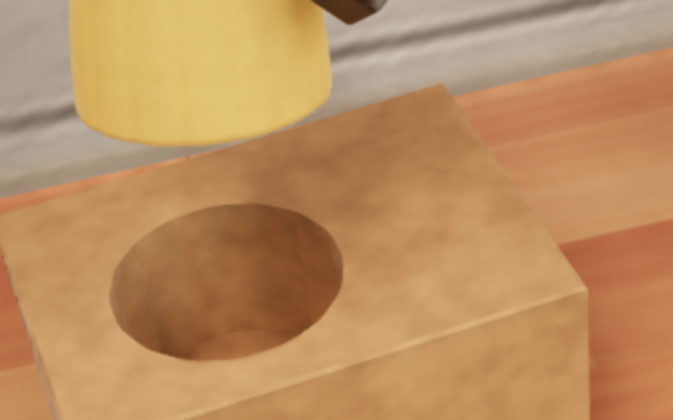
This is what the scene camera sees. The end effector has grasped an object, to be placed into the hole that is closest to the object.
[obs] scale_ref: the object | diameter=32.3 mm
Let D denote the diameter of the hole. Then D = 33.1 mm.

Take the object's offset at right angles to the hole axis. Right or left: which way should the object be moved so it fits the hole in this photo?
left

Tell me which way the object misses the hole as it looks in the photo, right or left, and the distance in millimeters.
Right, 2 millimeters

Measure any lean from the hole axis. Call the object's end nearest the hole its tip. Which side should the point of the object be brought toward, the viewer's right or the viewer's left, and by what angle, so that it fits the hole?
The viewer's right, 4°

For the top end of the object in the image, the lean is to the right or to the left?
right

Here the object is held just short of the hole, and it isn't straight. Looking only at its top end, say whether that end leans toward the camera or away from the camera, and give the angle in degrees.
Away from the camera, 13°

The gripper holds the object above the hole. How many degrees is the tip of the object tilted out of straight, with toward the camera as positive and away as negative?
+13°

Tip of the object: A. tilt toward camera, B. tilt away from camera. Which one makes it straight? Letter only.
B

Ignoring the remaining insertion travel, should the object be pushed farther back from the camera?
Yes.

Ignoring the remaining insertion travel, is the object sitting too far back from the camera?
No.
